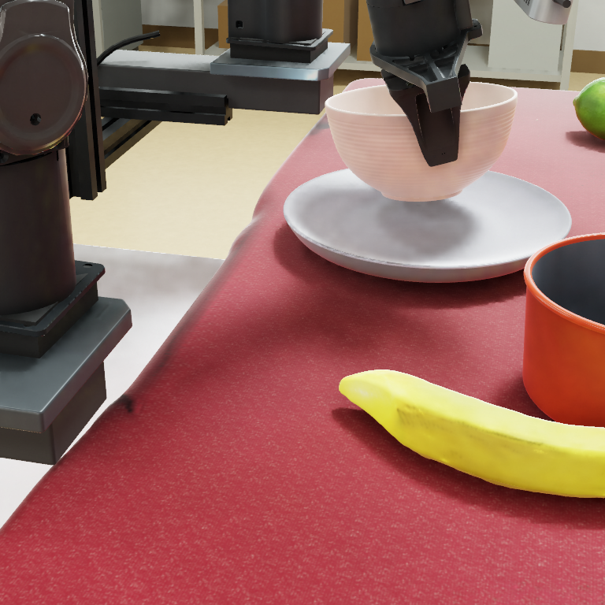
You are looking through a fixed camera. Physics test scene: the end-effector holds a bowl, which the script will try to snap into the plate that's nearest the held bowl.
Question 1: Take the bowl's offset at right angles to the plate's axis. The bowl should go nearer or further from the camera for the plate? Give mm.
Nearer, 26.2 mm.
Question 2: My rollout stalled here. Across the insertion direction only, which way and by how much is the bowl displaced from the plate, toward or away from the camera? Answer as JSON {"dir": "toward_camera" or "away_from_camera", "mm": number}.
{"dir": "away_from_camera", "mm": 26.2}
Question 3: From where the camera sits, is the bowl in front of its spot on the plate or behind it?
behind
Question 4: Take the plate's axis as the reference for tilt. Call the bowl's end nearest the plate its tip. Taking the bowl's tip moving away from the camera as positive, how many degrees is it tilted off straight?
-5.6°
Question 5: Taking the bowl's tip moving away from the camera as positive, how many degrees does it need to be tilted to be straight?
5.6°
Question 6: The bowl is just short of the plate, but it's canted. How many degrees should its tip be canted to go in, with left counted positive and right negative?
+5.8°
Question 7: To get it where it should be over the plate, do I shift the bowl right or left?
right
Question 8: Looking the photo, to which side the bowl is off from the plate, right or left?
Left
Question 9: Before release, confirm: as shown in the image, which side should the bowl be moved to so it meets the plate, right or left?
Right
